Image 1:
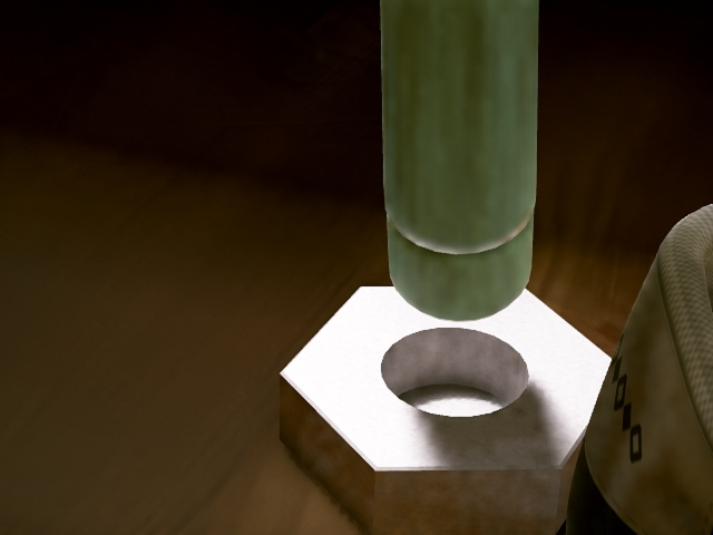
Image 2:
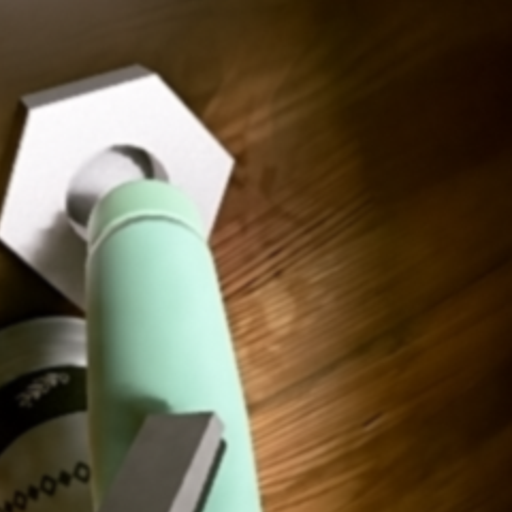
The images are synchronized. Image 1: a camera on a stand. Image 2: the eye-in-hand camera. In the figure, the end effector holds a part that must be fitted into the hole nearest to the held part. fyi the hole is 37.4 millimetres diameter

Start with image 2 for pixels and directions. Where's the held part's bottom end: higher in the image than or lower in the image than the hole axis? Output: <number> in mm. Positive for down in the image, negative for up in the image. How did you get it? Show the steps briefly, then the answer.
Leading end at [144, 227], hole at [119, 197]
Gap along the axis ≈ 30.3 mm
Pushed straight in, it lands at [118, 197]
Its miss has a component of 0.7 px up in the image
Scale that way ≈ 2.75 px/mm
Offset = 0.7 / 2.75 = 0.3 mm
=> -0.3
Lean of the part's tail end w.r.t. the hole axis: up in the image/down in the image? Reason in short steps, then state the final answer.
Leading end at [144, 227]
50 mm back along its center line: [155, 320]
If it were straight, that would be at [204, 296]
The difference has a component of 20.0 px down in the image
At about 3.55 px/mm, that's 20.0 / 3.55 = 5.6 mm
Its tail end leans asin(5.6 / 50) = 6° that way, so its leading end points up in the image
=> down
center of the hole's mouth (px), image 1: [454, 370]
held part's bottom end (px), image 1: [459, 271]
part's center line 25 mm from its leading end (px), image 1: [459, 201]
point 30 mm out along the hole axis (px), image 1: [461, 272]
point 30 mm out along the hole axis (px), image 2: [145, 227]
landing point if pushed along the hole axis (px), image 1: [453, 370]
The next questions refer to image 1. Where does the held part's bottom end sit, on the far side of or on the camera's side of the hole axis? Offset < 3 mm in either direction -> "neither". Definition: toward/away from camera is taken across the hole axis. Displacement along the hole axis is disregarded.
neither
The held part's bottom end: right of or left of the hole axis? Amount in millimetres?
left, 0.4 mm
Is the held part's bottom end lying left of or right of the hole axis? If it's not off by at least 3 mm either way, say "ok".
ok
